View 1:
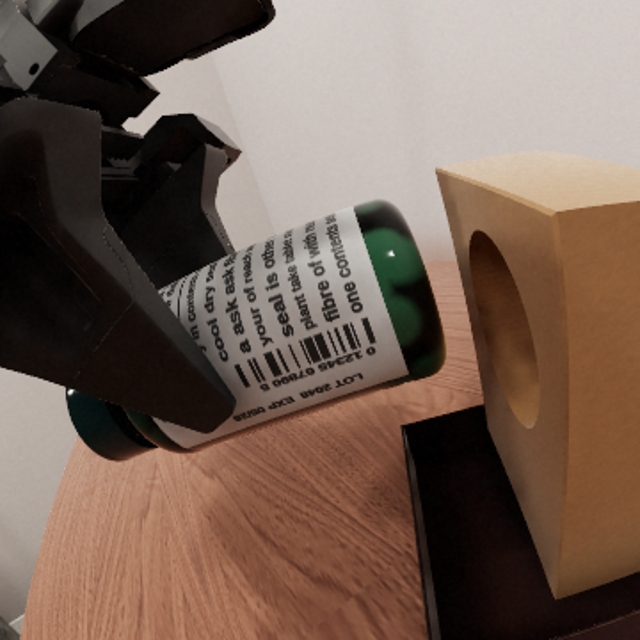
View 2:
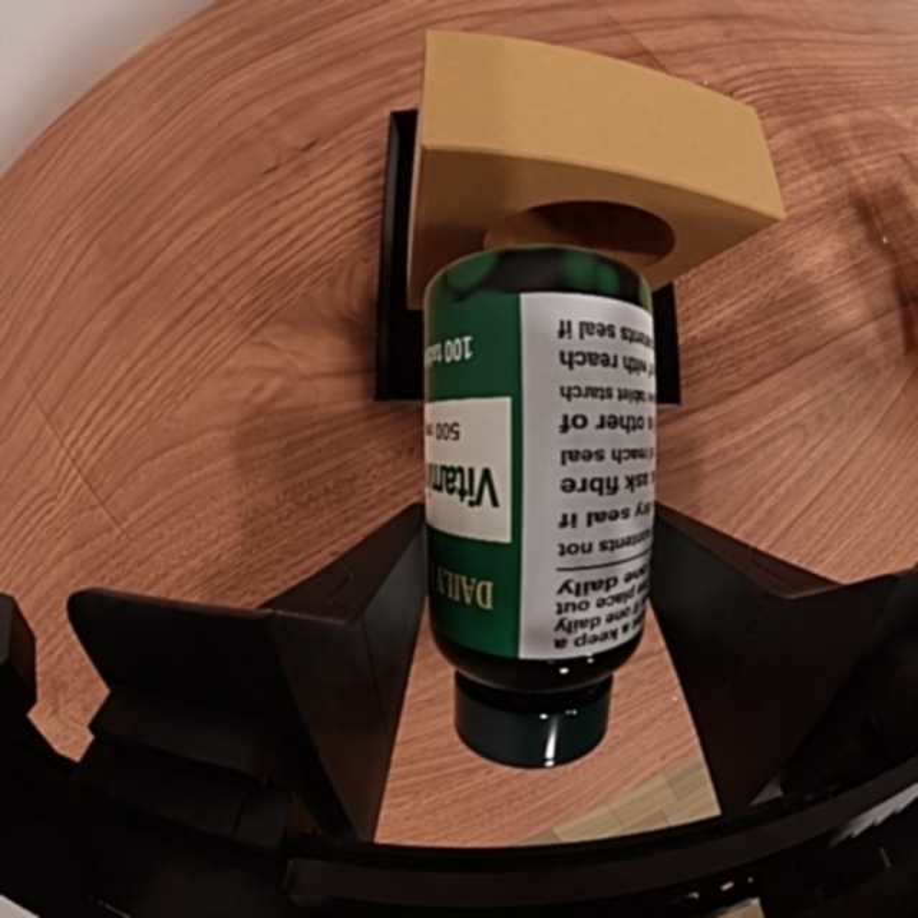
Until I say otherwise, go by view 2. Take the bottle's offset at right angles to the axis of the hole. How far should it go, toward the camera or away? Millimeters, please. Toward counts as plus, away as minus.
-16 mm
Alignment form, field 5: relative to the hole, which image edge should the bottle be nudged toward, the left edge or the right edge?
Right edge
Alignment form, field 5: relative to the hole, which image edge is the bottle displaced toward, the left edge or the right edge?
Left edge
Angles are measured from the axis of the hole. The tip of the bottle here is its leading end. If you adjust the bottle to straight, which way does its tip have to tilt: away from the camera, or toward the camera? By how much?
Away from the camera, 2 degrees
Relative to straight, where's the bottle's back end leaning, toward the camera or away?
It's leaning away from the camera.
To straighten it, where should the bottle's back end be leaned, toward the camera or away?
It should be leaned toward the camera.
